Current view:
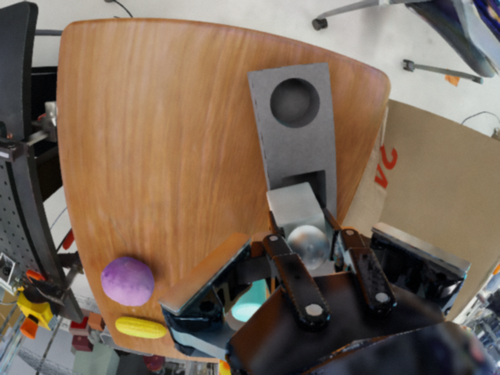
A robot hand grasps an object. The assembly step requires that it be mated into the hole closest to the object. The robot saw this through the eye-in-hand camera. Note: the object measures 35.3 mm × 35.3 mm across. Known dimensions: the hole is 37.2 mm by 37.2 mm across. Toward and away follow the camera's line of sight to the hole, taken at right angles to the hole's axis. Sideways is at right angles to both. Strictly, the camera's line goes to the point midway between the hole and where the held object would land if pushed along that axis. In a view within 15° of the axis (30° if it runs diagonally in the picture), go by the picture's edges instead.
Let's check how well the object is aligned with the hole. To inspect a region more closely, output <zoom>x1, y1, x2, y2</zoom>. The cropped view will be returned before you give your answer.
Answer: <zoom>150, 110, 370, 330</zoom>
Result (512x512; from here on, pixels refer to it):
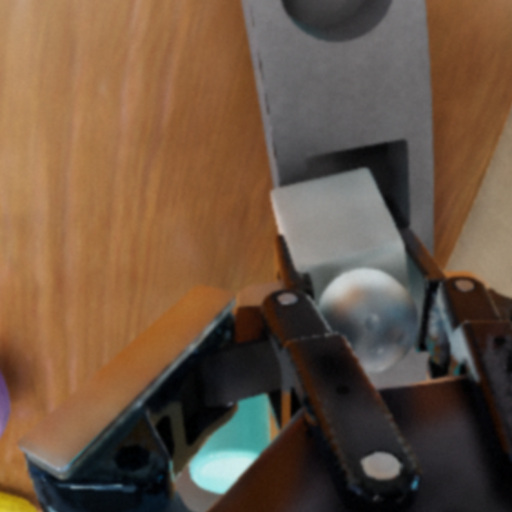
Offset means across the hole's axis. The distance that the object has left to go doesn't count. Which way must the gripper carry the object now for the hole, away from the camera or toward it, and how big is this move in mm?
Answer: Toward the camera, 2.2 mm.
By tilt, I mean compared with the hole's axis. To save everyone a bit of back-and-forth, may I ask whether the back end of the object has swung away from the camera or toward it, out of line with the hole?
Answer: Toward
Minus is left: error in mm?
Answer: -14.9 mm
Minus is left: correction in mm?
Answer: 14.9 mm
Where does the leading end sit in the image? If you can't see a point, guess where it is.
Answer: (328, 223)
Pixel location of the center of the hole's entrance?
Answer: (360, 194)
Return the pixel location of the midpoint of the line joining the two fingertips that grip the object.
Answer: (342, 259)
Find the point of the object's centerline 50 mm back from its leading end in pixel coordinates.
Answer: (354, 290)
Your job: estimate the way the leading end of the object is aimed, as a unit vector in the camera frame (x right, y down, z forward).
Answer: [0.01, -0.29, 0.96]
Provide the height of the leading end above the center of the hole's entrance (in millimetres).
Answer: 4.8 mm
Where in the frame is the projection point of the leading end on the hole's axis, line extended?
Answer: (364, 201)
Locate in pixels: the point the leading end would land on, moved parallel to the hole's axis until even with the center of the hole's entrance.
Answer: (325, 216)
